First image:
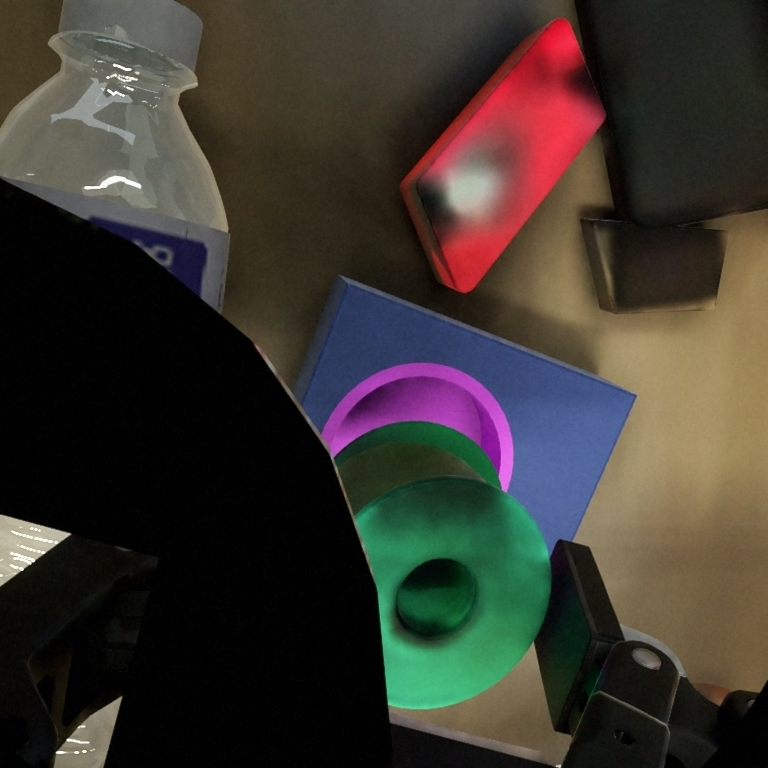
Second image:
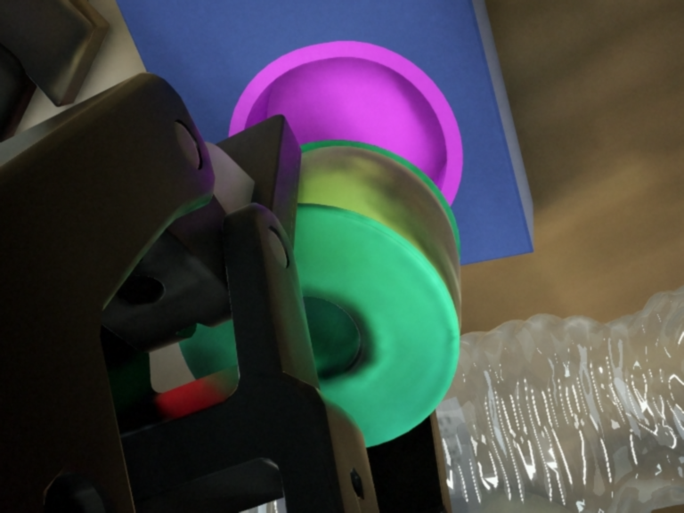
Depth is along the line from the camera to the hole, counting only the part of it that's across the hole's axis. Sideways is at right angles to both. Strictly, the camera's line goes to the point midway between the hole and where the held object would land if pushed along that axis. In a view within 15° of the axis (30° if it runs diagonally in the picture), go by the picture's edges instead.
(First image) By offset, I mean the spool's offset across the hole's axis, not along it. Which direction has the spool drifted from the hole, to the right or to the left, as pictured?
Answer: It has drifted to the left.
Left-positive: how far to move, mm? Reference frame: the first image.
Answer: -8.5 mm
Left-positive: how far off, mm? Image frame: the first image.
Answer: 8.5 mm
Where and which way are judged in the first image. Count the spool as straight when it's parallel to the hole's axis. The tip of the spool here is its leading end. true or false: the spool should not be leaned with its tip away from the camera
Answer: false
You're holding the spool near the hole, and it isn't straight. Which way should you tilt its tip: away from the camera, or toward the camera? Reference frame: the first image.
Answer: away
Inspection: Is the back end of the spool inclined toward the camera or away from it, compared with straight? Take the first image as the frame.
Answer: The back end is inclined 4.2° away from the camera.
